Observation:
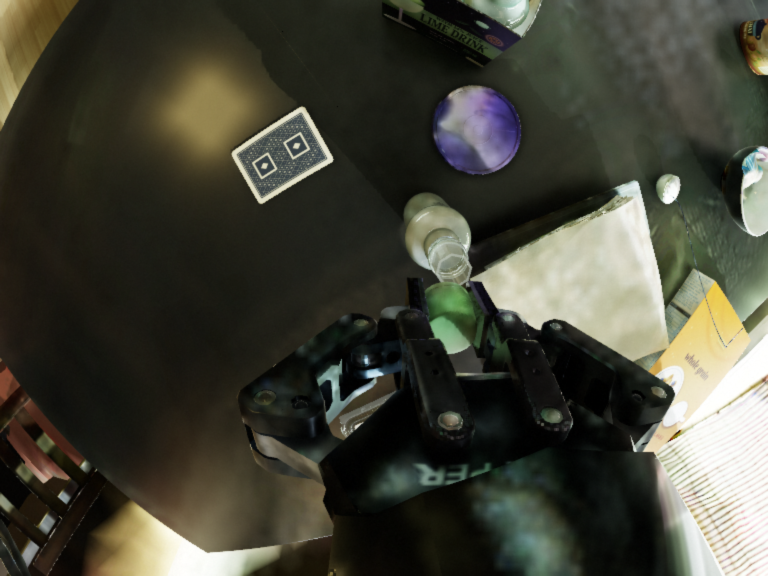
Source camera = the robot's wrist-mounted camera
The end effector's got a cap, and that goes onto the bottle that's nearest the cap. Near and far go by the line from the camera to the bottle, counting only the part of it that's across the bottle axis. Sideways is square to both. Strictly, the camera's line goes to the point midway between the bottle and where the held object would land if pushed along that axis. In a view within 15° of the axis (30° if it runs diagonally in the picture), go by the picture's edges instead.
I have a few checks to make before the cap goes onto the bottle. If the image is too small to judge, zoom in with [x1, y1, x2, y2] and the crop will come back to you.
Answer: [400, 220, 530, 350]
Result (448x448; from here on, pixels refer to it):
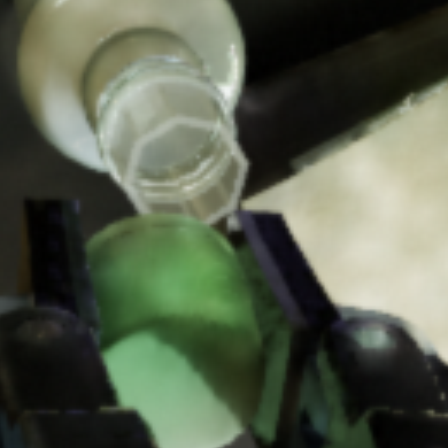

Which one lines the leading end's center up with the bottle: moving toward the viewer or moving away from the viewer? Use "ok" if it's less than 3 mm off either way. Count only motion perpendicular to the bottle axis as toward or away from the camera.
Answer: ok

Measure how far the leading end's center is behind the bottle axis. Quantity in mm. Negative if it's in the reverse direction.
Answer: +1.6

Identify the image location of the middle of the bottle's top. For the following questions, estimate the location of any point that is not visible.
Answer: (186, 175)

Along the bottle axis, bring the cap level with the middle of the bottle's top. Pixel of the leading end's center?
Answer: (128, 209)

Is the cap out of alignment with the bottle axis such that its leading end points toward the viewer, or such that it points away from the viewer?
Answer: toward

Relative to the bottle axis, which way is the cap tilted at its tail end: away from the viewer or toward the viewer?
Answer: away

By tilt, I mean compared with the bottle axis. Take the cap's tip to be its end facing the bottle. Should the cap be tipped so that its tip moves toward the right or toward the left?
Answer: Its tip should move toward the left.

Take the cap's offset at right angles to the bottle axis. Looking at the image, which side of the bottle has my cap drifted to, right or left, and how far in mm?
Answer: Left, 10.7 mm

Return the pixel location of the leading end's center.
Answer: (153, 286)

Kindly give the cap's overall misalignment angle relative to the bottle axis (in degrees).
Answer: 11 deg
